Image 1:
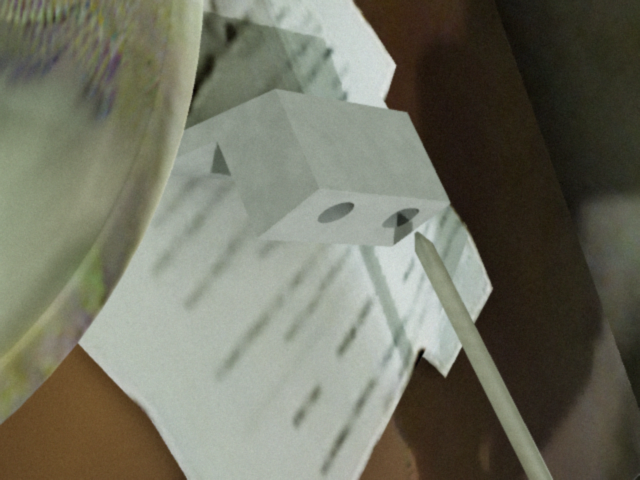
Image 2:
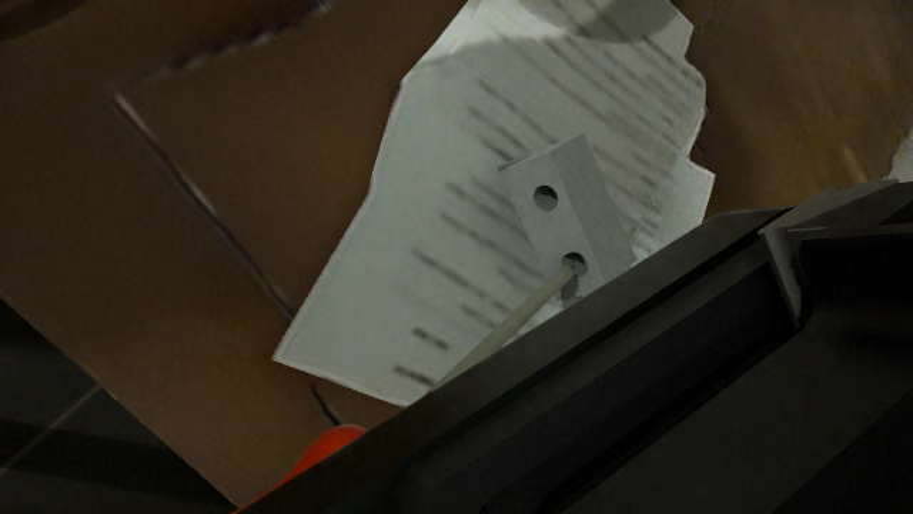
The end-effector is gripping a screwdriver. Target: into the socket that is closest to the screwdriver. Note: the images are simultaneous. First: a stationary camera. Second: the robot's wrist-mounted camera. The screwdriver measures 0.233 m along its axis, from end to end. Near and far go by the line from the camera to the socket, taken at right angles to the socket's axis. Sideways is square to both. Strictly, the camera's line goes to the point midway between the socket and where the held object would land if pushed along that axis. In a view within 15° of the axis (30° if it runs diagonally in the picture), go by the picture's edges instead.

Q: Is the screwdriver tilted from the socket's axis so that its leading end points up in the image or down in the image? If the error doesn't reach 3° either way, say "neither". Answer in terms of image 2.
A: neither
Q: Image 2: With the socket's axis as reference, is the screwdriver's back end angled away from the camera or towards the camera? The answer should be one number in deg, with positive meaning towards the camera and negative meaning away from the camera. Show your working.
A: Leading end at (573, 265)
50 mm back along its center line: (512, 324)
If it were straight, that would be at (508, 324)
The difference has a component of 2.6 px towards the camera
At about 2.22 px/mm, that's 2.6 / 2.22 = 1.2 mm
Its back end leans asin(1.2 / 50) = 1° that way, so its leading end points away from the camera
Answer: 1
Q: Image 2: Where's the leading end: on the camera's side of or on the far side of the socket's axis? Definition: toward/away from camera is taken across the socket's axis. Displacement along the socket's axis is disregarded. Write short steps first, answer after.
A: Image 2: leading end at (573, 265), socket at (574, 265)
Image 1: leading end at (416, 232), socket at (400, 218)
Let g be the gap along the axis, d the offset away from image 2's camera, and s the offset downward in image 2
s ≈ -0.1 mm
In image 2 it looks 0.6 mm out along the axis: 0.57 g + 0.82 d = 0.6
In image 1 it looks 5.5 mm out along the axis: 0.94 g + 0.28 d + 0.2 s = 5.5
Solving: g = 7.1 mm, d = -4.2 mm
Answer: camera's side
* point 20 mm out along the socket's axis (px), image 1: (428, 278)
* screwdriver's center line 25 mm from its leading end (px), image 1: (454, 307)
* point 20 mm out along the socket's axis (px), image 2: (552, 285)
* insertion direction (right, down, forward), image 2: [0.56, -0.38, 0.74]
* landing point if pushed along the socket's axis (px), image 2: (580, 258)
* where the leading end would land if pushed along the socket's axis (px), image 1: (406, 210)
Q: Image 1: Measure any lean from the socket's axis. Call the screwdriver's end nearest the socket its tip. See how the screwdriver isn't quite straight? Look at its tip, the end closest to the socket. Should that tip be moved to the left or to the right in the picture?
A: Right
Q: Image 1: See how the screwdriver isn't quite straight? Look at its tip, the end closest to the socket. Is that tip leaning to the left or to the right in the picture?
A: Left
